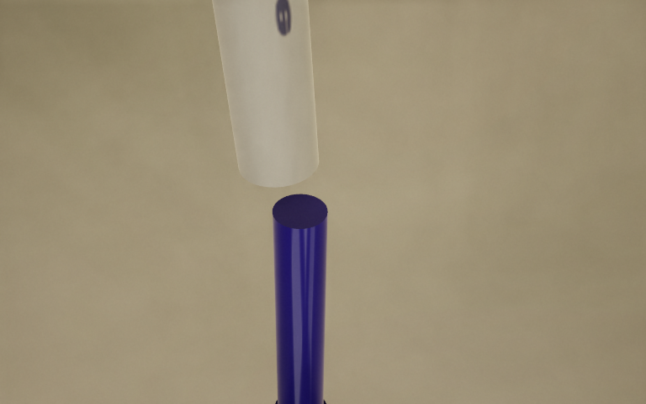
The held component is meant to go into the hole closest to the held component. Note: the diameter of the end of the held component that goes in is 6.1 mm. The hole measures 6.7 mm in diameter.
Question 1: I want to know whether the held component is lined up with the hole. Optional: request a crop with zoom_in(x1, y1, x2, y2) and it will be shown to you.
zoom_in(140, 84, 460, 404)
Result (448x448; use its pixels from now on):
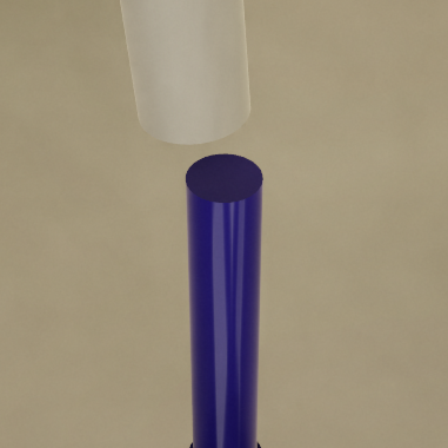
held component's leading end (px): (224, 177)
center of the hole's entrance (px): (194, 110)
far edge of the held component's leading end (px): (221, 153)
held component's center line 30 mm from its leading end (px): (224, 418)
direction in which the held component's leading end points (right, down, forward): [0.02, -0.78, -0.62]
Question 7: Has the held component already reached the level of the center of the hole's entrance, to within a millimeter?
no
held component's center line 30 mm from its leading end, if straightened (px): (246, 419)
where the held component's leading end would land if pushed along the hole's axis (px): (217, 107)
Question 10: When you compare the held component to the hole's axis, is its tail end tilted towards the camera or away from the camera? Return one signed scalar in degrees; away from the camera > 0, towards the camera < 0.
0.7
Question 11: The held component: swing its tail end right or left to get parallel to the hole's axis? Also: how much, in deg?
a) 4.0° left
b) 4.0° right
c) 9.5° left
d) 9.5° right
b
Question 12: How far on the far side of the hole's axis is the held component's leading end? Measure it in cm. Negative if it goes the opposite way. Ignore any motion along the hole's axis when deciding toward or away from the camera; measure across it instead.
0.01
